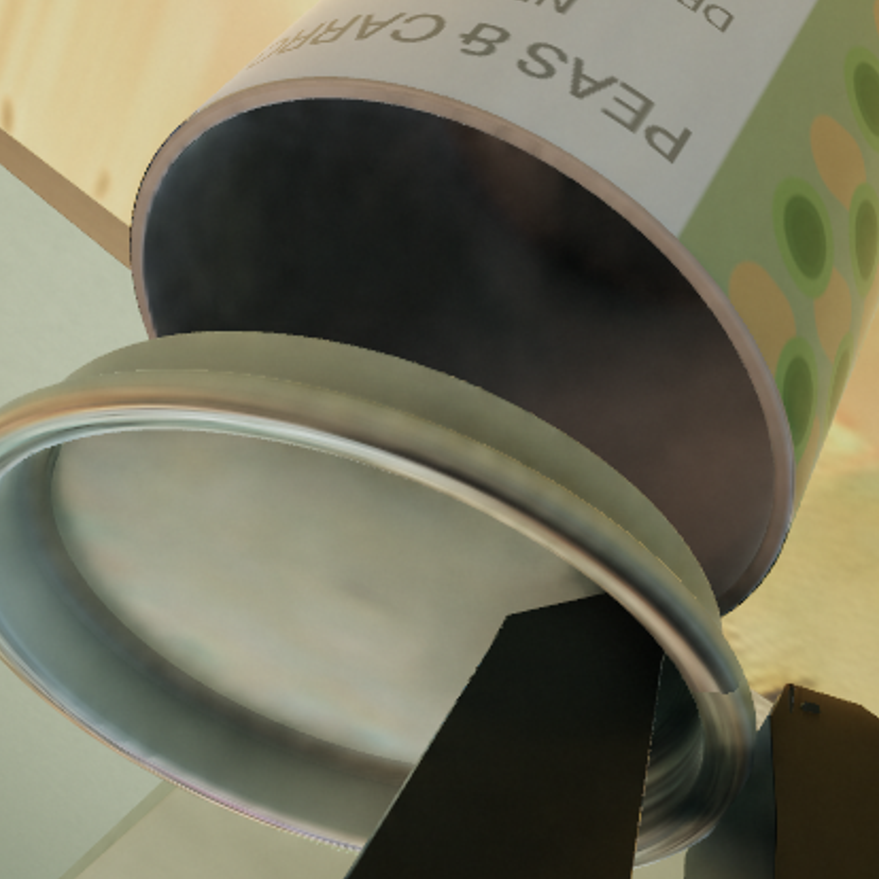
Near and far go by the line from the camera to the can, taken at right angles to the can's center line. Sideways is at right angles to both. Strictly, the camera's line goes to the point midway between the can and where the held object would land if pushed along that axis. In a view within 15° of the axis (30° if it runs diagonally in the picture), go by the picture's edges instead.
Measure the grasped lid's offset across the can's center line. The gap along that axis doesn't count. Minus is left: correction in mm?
-3.6 mm

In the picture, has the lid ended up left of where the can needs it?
No

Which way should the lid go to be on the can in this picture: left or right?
left

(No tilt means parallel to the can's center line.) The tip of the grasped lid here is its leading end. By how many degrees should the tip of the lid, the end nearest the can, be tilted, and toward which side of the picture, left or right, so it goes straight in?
11° to the right

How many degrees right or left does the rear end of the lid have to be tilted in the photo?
11° left.

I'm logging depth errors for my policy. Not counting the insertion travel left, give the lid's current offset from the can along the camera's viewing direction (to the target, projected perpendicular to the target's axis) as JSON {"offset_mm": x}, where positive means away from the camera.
{"offset_mm": 5.0}

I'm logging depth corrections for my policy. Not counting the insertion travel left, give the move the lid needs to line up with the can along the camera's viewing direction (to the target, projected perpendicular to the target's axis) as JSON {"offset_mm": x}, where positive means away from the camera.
{"offset_mm": -5.0}
